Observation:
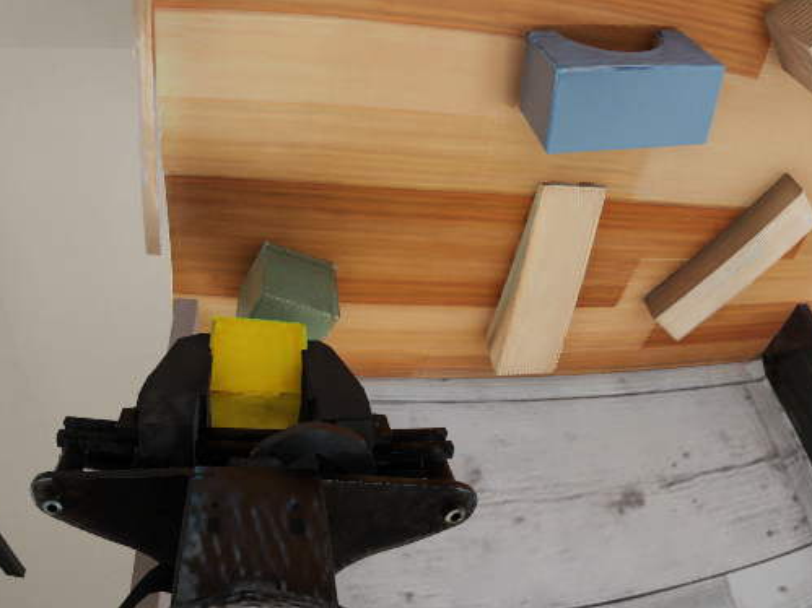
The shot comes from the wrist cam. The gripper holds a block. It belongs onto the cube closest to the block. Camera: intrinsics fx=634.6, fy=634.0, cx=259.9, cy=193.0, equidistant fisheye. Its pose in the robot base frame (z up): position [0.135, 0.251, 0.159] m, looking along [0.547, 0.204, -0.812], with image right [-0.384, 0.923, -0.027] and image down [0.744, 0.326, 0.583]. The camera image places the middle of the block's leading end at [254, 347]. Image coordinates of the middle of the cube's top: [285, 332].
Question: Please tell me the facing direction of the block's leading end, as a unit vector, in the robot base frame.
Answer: [0.00, -0.02, -1.00]

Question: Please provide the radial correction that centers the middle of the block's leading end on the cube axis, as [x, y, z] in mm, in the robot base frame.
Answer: [11.2, 16.0, 0.0]

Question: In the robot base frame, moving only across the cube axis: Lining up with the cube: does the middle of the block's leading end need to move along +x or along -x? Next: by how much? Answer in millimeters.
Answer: +x, 11.2 mm

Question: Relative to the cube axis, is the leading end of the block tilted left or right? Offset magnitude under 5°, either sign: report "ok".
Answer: ok

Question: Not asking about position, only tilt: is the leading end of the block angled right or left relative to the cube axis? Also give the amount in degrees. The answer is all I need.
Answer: left, 1°

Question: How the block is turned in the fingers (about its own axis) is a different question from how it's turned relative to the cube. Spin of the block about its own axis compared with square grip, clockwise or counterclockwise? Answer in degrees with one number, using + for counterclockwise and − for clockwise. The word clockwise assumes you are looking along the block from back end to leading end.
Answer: -5

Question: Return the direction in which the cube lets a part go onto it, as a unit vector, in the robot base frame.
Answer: [0.00, 0.00, -1.00]

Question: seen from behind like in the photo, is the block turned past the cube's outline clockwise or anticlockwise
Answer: anticlockwise

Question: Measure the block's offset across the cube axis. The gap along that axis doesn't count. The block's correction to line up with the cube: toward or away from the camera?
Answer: Away

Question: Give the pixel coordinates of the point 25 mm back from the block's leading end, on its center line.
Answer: [253, 412]

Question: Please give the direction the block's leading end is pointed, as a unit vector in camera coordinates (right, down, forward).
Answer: [0.01, -0.59, 0.81]

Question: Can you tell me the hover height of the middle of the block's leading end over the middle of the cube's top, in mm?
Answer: 21.6 mm

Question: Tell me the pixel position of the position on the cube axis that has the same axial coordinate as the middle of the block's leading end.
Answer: [285, 379]

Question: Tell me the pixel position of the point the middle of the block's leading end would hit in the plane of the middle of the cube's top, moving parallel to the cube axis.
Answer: [256, 300]

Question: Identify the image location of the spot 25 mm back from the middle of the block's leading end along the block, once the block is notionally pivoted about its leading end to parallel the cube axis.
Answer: [251, 411]

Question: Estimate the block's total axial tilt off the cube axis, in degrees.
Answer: 1°
